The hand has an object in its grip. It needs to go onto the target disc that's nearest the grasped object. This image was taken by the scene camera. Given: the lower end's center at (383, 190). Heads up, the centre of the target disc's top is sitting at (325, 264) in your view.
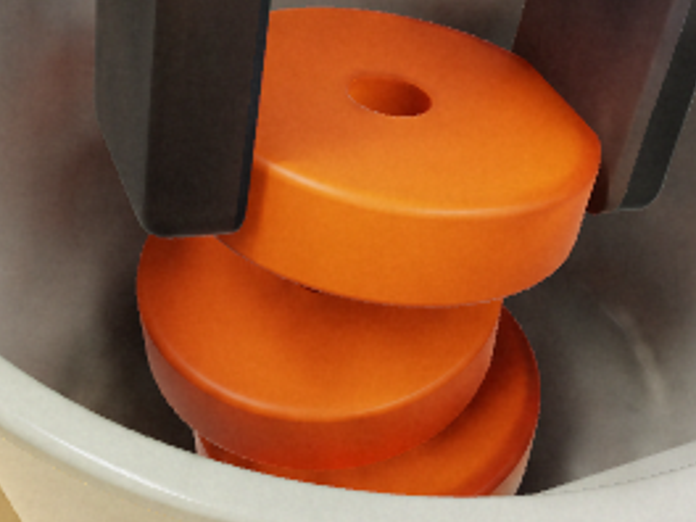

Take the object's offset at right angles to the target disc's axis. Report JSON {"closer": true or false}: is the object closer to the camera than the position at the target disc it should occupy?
{"closer": true}
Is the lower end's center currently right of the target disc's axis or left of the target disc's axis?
Right
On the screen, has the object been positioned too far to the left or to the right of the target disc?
It has been positioned too far to the right.
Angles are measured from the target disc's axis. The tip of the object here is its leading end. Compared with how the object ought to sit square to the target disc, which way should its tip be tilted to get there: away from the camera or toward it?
Away from the camera
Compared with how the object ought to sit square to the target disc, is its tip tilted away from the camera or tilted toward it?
Toward it
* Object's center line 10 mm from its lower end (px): (402, 94)
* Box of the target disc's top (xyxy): [134, 139, 504, 416]
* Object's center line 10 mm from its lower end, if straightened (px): (387, 108)
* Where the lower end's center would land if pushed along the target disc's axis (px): (377, 280)
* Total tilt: 15.8 deg
